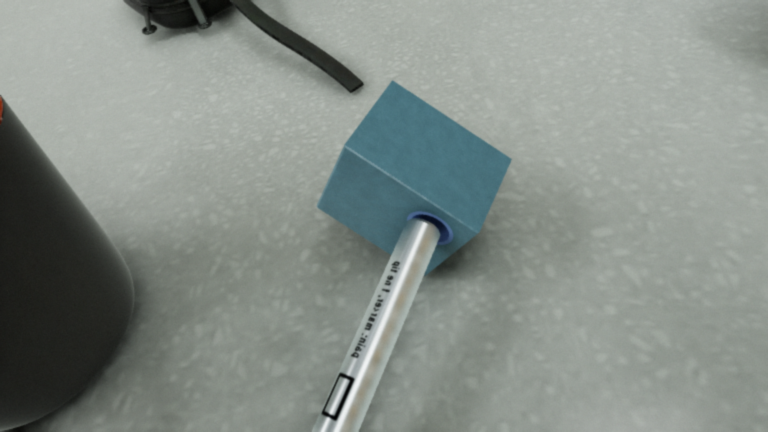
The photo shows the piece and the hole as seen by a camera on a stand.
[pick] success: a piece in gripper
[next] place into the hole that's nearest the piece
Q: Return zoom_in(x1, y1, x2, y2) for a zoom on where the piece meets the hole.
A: zoom_in(310, 170, 530, 390)
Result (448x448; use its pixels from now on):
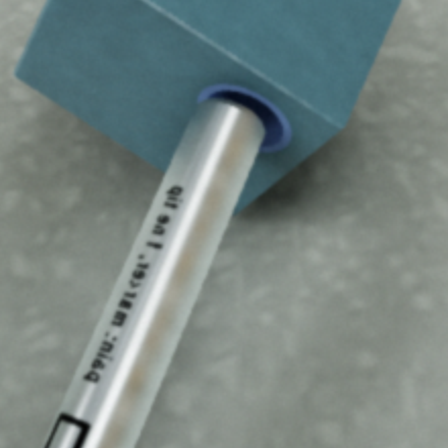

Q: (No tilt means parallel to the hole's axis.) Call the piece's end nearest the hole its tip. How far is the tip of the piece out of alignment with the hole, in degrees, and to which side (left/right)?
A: 4 degrees, left

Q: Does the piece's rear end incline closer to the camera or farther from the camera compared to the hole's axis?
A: farther

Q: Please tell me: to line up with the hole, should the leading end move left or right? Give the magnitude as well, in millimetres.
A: 1.7 mm right

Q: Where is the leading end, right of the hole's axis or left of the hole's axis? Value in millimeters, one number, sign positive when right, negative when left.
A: -1.7

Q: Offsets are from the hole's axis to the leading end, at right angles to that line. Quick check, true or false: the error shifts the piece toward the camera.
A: True

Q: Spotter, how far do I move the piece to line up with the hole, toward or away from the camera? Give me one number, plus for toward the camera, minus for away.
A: -2.7 mm

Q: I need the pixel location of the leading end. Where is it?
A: (232, 114)

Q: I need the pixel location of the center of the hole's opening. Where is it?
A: (243, 119)

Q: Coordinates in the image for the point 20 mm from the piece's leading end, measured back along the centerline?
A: (180, 236)

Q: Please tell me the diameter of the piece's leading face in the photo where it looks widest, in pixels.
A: 74

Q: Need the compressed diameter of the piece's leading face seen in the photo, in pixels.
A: 30

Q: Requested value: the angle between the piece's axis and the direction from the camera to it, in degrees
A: 66

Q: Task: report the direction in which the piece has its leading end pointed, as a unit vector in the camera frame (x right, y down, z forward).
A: [0.40, -0.83, 0.39]

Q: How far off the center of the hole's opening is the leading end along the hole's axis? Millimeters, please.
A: 1.9 mm

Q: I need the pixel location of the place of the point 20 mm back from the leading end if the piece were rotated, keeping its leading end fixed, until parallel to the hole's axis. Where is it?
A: (174, 223)

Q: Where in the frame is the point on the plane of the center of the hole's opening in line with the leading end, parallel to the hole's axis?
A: (238, 105)
